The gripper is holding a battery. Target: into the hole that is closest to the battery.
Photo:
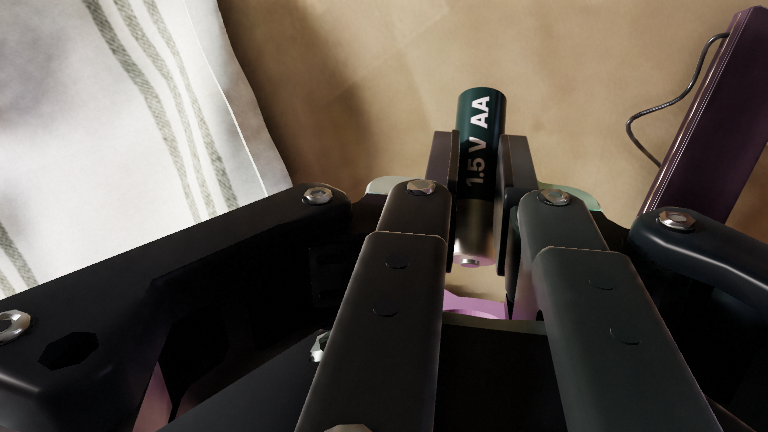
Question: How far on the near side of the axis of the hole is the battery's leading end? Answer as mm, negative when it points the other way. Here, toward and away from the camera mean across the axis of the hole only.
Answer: 5.1
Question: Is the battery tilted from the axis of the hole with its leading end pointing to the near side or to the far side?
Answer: Near side
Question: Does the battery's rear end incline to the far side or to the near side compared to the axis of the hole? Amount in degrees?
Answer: Far side, 23°
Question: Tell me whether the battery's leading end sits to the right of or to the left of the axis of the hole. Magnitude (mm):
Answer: Left, 0.4 mm
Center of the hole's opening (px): (467,320)
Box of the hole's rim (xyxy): [432, 309, 503, 333]
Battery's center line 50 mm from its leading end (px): (482,98)
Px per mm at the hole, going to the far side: 1.2
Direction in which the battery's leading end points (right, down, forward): [-0.12, 0.95, -0.28]
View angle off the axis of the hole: 72°
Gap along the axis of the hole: 16.5 mm
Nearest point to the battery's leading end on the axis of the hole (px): (471,262)
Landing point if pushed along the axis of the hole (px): (465,326)
